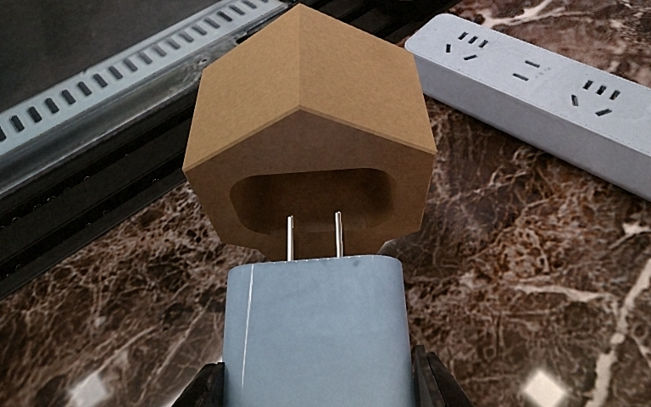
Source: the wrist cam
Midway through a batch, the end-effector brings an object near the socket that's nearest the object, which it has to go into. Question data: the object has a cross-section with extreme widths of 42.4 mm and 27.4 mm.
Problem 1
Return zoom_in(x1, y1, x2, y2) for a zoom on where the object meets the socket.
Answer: zoom_in(190, 30, 530, 370)
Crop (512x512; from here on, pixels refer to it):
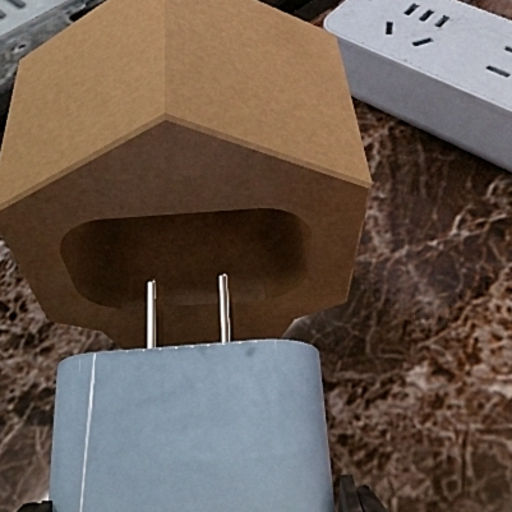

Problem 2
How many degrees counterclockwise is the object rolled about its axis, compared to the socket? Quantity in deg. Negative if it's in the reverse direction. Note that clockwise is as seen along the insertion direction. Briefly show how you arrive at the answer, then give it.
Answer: Across its leading end, its midline runs from [151, 283] to [229, 276]
Matched to the socket, that would run from [150, 282] to [230, 278]
So it's rolled about 7° counterclockwise
Answer: 7

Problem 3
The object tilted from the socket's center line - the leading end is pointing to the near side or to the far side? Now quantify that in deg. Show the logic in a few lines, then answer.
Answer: If it were straight, the object would be seen about 57° from end-on
It's seen about 68° from end-on
Its back end leans 68 - 57 = 11° to the far side, so its leading end points to the near side
Answer: 11 degrees to the near side

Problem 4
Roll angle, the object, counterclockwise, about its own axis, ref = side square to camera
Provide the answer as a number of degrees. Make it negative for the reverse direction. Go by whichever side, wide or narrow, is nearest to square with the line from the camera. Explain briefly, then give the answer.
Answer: Across its leading end, its midline runs from [151, 283] to [229, 276]
Square to the camera, that would run from [150, 281] to [230, 279]
So it's rolled about 11° counterclockwise
Answer: 11

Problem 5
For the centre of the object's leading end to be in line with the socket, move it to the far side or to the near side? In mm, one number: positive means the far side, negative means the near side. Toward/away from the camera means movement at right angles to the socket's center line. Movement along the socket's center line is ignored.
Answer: -1.6
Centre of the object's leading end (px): [190, 280]
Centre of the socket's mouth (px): [188, 263]
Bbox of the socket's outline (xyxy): [59, 208, 310, 308]
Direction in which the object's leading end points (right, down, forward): [-0.03, -0.91, 0.41]
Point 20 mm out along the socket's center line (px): [190, 365]
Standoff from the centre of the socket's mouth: 2.5 mm
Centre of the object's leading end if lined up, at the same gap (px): [188, 275]
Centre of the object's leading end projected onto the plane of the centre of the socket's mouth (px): [190, 268]
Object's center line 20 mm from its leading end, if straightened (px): [192, 384]
